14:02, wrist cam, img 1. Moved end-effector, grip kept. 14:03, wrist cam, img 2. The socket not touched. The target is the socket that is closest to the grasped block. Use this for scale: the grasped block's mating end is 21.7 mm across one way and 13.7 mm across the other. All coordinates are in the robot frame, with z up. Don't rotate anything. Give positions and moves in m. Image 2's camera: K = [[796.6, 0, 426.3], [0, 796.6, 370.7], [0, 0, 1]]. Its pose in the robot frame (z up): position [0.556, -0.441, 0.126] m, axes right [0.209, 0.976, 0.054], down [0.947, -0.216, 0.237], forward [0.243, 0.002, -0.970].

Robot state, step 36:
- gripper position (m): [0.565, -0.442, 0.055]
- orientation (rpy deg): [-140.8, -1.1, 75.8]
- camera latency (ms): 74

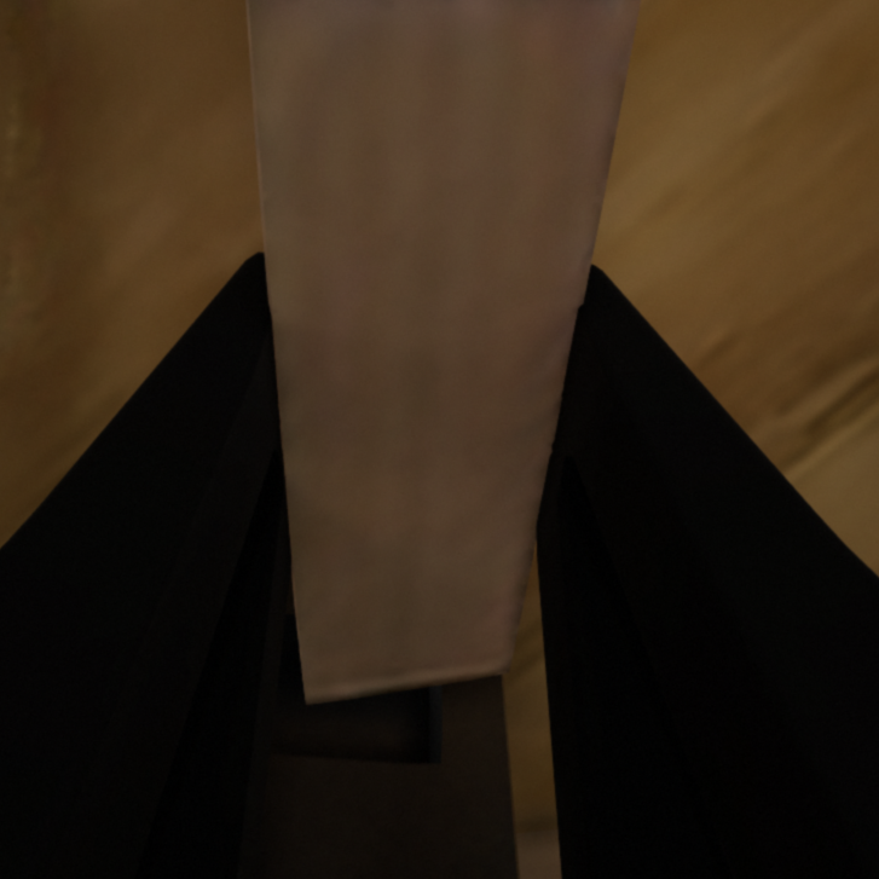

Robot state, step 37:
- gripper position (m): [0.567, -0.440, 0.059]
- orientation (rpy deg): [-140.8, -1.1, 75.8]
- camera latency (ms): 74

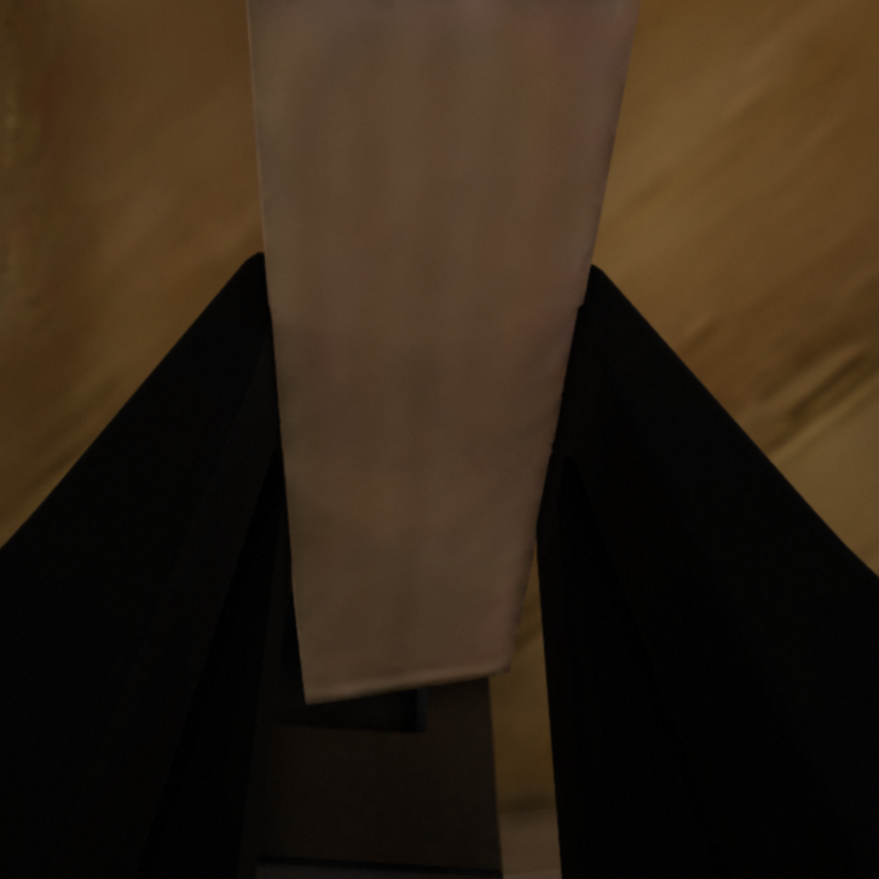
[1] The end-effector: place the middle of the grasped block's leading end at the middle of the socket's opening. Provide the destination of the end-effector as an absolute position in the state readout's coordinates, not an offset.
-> [0.574, -0.451, 0.048]
